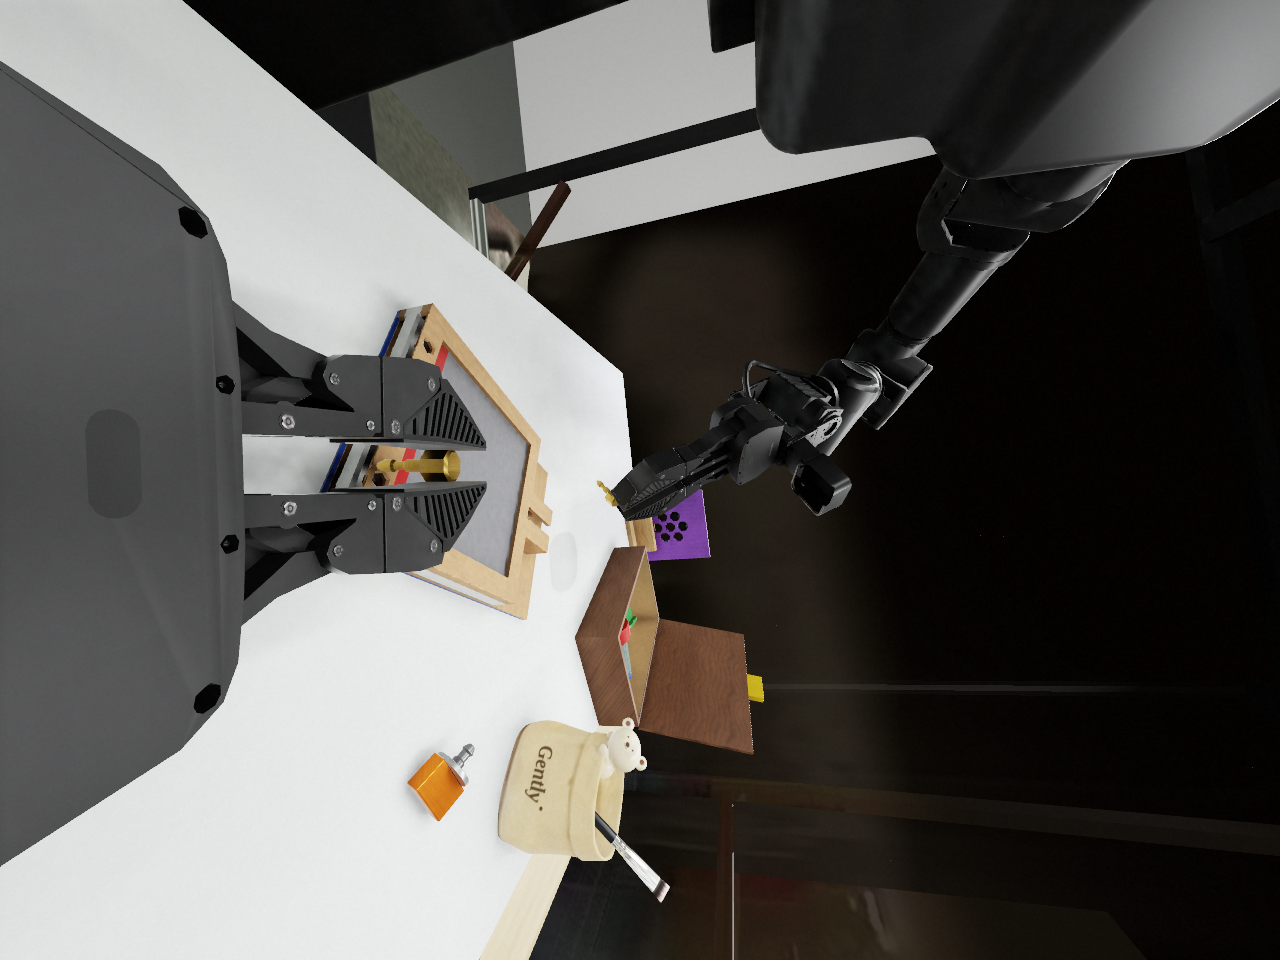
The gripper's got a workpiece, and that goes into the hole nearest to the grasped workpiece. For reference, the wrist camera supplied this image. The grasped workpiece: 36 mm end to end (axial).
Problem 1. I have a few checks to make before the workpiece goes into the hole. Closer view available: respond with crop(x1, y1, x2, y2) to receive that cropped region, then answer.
crop(340, 400, 460, 520)
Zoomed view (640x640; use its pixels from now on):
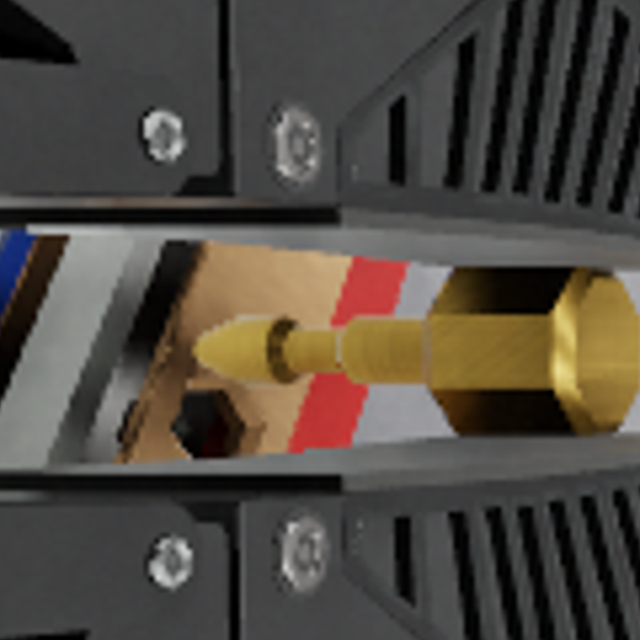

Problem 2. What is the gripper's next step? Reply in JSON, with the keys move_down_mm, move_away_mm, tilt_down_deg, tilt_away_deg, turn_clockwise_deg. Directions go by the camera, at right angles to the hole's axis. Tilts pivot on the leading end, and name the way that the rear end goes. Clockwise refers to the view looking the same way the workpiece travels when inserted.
{"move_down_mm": 6.9, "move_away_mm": 1.6, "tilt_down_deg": -7, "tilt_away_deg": -10, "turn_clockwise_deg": 0}

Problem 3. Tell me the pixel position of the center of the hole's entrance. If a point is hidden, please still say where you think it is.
(219, 427)

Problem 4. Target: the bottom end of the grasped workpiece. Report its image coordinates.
(201, 350)

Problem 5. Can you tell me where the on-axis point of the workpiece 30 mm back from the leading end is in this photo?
(536, 351)

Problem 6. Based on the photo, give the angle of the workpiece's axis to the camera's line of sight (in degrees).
56 deg

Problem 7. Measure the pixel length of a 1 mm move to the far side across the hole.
9.1

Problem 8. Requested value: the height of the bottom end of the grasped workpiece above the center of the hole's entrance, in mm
1.1 mm

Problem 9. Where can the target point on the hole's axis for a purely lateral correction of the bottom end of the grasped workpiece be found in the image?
(229, 426)

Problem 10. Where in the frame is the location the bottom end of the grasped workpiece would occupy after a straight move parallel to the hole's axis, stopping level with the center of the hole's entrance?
(191, 351)
